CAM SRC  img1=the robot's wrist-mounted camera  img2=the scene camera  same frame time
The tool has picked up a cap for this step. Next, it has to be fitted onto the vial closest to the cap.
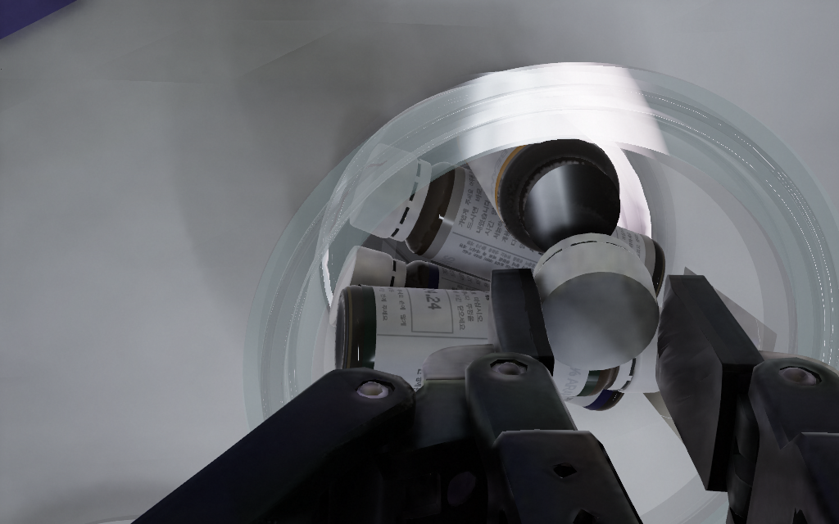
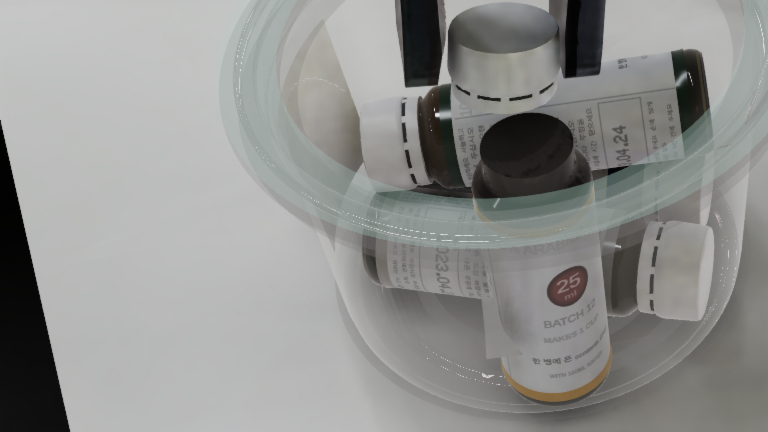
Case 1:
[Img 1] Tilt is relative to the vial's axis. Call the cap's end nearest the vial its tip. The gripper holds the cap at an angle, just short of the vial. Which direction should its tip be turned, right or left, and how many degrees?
Left, 7 degrees
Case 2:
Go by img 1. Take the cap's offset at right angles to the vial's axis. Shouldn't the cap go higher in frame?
Yes
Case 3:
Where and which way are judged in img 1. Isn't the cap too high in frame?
No
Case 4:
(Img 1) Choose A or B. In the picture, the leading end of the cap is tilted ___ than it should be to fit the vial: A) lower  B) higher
B
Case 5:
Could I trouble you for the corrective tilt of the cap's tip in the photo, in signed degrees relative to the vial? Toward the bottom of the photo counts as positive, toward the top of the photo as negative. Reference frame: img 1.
+11°
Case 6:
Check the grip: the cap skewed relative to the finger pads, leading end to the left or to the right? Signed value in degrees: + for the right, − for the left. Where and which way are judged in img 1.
1
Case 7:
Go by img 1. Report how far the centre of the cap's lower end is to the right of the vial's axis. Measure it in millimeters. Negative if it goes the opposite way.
2.2
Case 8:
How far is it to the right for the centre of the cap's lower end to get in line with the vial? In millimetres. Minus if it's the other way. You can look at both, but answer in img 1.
-2.2
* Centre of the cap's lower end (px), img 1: (587, 281)
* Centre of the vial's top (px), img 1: (572, 211)
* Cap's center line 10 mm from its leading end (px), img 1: (594, 311)
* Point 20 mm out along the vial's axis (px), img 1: (603, 248)
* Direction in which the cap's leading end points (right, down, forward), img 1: [0.02, -0.52, 0.85]
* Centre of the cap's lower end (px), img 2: (504, 87)
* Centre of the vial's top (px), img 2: (526, 144)
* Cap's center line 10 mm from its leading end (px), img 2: (503, 42)
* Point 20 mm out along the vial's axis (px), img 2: (515, 67)
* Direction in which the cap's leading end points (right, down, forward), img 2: [0.05, 0.82, 0.57]
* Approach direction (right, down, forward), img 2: [0.16, 0.68, 0.71]
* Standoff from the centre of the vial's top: 5.1 mm
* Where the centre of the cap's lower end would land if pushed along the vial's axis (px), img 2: (506, 106)
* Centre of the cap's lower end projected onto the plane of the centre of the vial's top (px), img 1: (580, 271)
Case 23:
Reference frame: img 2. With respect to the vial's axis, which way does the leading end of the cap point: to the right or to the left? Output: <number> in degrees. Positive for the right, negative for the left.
-7
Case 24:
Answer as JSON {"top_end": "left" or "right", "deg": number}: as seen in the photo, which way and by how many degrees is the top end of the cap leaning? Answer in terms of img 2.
{"top_end": "right", "deg": 7}
